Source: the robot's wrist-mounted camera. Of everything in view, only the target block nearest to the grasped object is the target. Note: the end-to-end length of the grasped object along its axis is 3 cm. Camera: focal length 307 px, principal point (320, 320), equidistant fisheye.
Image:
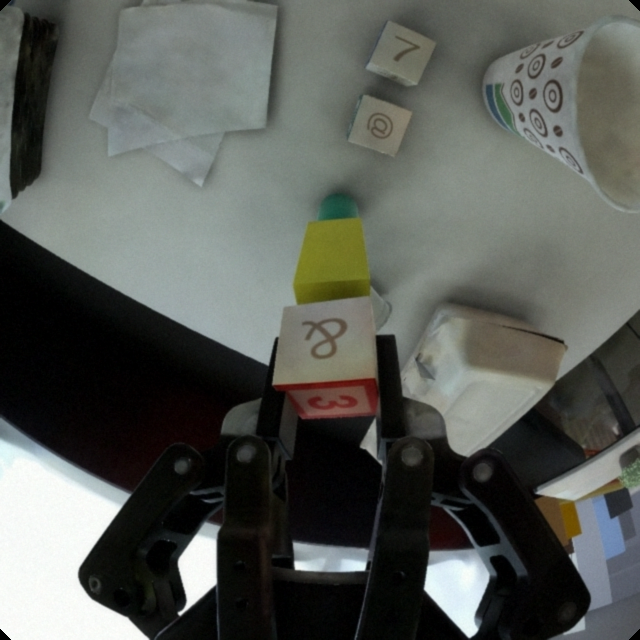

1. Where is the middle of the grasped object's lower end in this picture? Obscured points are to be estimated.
(334, 326)
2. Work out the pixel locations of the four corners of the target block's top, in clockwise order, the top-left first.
(291, 284), (370, 278), (372, 337), (304, 340)
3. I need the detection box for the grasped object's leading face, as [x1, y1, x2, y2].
[282, 294, 378, 351]
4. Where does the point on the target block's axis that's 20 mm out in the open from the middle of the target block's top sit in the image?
(333, 349)
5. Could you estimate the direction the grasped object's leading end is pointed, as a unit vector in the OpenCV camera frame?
[0.04, -0.80, 0.60]
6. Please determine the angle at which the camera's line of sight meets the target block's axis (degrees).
39
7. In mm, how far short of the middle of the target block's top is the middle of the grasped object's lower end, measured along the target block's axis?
8.0 mm
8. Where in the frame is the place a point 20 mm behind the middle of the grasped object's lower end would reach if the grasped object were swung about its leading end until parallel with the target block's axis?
(332, 367)
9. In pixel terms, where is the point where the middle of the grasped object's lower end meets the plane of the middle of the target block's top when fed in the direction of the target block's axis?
(334, 312)
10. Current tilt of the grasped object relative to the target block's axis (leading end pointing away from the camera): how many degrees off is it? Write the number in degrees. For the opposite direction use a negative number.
-12
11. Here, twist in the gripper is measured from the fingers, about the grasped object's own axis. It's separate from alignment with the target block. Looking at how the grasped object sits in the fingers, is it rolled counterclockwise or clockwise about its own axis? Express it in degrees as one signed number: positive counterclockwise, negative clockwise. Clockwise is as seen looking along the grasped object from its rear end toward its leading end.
8
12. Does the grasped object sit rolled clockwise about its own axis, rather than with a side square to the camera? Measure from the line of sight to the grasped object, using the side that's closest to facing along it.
No
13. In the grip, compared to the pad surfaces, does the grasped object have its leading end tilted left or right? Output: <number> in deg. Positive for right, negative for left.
0
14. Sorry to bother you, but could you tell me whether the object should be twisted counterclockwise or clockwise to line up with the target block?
Clockwise
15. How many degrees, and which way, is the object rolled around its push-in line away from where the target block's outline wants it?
6° counterclockwise.
